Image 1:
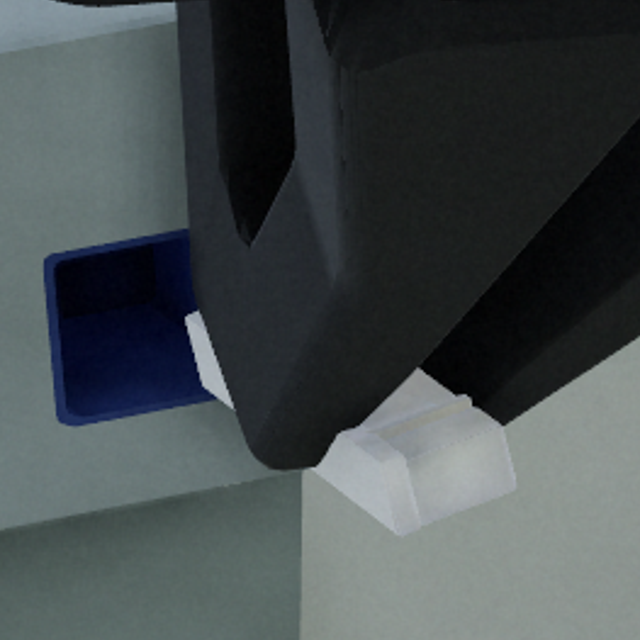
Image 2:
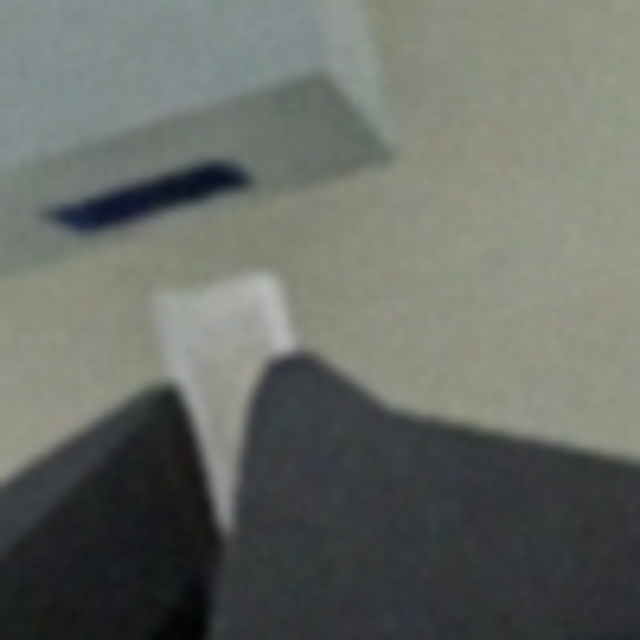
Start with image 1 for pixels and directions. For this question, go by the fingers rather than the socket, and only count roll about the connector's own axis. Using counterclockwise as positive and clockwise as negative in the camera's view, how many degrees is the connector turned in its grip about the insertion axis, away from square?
+16°
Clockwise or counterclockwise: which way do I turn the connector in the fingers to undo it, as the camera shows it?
clockwise
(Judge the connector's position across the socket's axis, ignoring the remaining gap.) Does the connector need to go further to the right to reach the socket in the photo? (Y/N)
N
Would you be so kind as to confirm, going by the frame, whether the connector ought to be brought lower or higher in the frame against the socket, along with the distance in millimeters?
Lower, 1.2 mm
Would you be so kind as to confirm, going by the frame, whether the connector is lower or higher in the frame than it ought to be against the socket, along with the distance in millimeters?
Higher, 1.2 mm
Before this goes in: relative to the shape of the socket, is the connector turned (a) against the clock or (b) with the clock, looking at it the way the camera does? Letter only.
a
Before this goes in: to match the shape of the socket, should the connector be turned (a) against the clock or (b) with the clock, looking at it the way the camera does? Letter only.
b
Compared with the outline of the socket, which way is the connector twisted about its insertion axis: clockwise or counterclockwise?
It's twisted counterclockwise.
